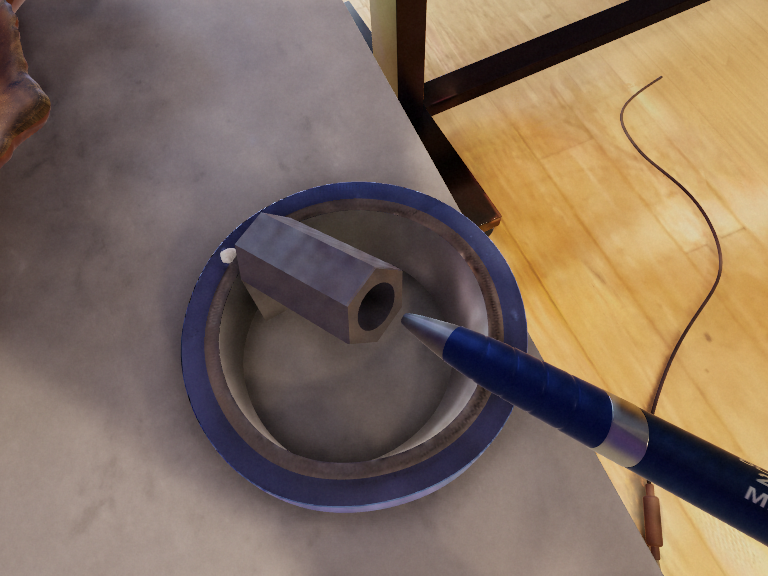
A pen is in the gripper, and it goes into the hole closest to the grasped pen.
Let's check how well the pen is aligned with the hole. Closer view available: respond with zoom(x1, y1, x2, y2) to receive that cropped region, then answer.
zoom(300, 190, 570, 460)
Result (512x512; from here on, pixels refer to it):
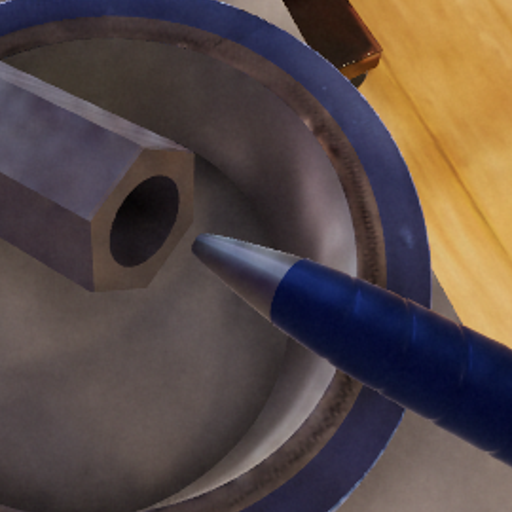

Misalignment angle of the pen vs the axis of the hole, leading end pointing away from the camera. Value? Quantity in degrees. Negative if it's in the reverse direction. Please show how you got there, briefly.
Leading end at (198, 243)
30 mm back along its center line: (413, 356)
If it were straight, that would be at (413, 356)
The difference has a component of 0.1 px further from the camera
At about 2.76 px/mm, that's 0.1 / 2.76 = 0.0 mm
Its rear end leans asin(0.0 / 30) = 0° that way
So: 0

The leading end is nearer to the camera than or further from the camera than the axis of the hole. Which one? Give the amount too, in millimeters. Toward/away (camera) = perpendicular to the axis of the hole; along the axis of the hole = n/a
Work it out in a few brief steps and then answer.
Leading end at (198, 243), hole at (145, 221)
Gap along the axis ≈ 7.4 mm
Pushed straight in, it lands at (153, 219)
Its miss has a component of 6.6 px further from the camera
Scale that way ≈ 4.24 px/mm
Offset = 6.6 / 4.24 = 1.6 mm
So: 1.6 mm further
